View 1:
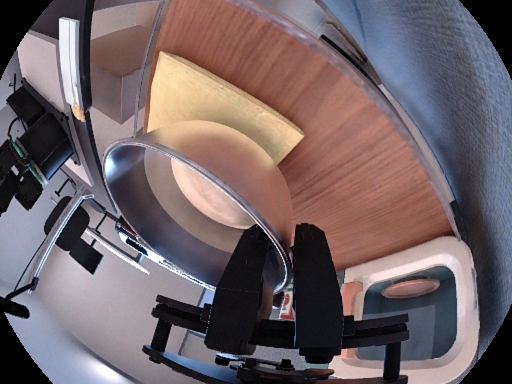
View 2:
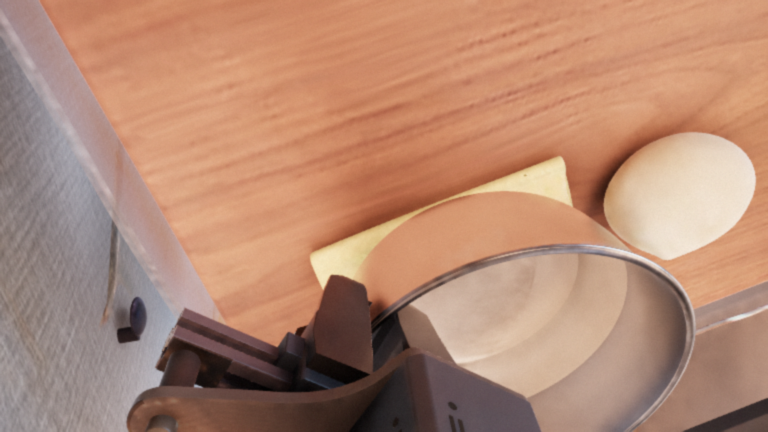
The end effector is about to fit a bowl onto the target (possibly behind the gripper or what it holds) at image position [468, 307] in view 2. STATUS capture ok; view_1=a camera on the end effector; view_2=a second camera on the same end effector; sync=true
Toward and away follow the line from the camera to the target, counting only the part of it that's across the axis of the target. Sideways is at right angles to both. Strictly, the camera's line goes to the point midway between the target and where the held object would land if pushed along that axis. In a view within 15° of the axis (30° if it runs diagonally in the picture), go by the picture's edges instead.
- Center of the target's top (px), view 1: (201, 146)
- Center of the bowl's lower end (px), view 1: (220, 185)
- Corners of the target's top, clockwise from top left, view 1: (157, 50), (306, 135), (233, 209), (144, 156)
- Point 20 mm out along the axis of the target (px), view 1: (187, 164)
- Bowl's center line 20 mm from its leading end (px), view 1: (205, 205)
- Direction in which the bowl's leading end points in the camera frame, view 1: [0.35, -0.64, 0.69]
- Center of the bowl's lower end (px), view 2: (470, 287)
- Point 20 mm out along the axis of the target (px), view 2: (484, 337)
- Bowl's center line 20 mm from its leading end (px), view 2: (486, 326)
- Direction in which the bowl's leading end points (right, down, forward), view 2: [-0.17, -0.59, 0.79]
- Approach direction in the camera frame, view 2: [-0.20, -0.47, 0.86]
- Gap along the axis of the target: 20.1 mm
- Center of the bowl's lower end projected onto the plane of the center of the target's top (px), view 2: (454, 259)
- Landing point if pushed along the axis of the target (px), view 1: (231, 165)
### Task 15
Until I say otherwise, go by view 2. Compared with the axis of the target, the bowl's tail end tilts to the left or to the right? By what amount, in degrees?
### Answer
6 deg left
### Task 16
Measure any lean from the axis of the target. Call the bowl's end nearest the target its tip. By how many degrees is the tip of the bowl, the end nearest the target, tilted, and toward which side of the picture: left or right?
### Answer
6° to the right
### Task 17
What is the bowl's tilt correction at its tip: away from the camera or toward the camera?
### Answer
The tip needs 6° away from the camera.
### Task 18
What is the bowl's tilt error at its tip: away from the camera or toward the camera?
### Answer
The tip is off by 6° toward the camera.
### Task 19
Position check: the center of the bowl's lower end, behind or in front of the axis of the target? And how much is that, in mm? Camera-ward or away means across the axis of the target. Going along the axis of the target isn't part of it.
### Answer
26.1 mm in front
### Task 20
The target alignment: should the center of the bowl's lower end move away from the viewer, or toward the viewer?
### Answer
Away
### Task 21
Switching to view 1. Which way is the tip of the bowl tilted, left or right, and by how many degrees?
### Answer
Right, 7 degrees
